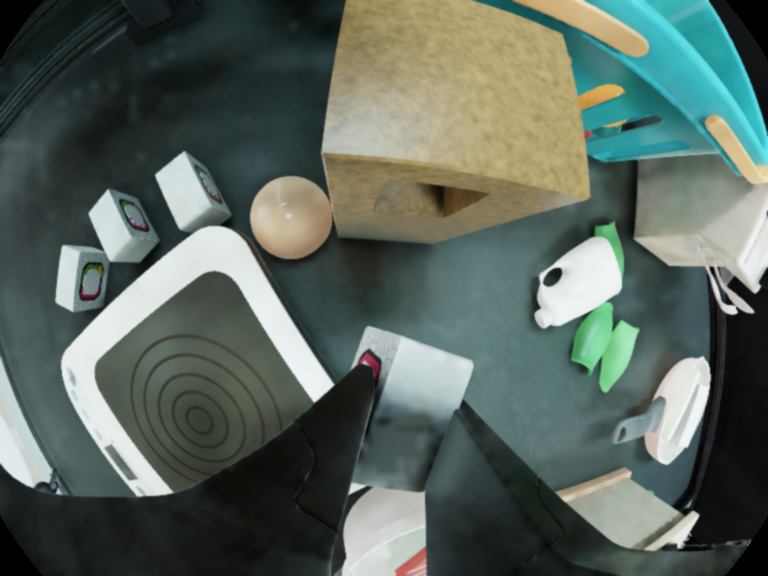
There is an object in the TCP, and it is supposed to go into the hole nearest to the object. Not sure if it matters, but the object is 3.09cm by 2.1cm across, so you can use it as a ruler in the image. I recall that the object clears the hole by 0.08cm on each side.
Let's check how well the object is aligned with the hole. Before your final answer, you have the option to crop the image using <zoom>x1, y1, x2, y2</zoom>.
<zoom>280, 170, 680, 570</zoom>
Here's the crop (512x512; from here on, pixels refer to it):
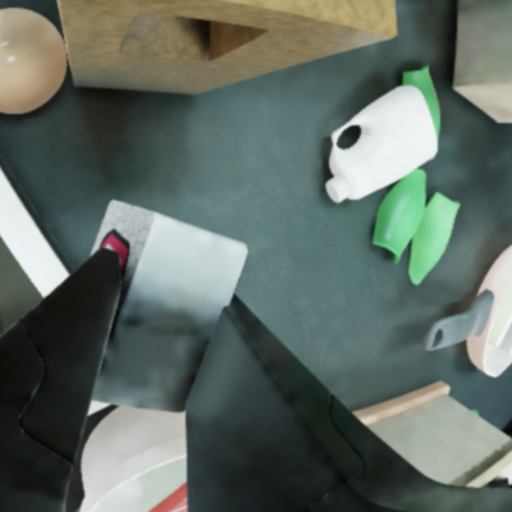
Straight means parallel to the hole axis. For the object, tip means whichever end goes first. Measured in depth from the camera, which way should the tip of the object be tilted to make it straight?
Toward the camera
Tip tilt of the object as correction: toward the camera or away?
As correction, the tip should be tilted 13° toward the camera.
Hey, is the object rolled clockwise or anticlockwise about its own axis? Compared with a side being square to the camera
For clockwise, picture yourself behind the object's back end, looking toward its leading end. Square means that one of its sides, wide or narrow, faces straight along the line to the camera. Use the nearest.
Clockwise
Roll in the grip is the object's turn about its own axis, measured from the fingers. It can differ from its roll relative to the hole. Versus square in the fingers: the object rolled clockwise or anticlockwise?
Clockwise
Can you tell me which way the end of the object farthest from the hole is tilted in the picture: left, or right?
Left
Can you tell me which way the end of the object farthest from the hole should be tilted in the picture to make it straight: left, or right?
Right
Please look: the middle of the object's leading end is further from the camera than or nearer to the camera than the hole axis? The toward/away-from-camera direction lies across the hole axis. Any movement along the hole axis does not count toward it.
Further
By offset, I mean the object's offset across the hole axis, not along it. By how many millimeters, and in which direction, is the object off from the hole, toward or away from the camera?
5 mm away from the camera
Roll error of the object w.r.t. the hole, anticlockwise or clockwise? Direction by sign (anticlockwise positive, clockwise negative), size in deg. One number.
-9
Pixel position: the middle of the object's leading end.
[173, 219]
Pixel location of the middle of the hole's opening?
[182, 42]
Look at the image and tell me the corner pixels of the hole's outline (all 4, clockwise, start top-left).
[135, 11], [273, 30], [210, 61], [116, 52]
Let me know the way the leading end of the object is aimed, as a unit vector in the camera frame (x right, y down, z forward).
[0.34, -0.93, 0.14]
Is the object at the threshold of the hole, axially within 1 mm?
No
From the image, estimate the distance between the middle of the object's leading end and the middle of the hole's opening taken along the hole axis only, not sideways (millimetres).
36 mm
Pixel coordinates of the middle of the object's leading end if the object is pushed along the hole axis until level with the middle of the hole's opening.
[183, 48]
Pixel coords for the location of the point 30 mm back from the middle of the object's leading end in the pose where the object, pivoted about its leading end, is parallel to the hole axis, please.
[161, 345]
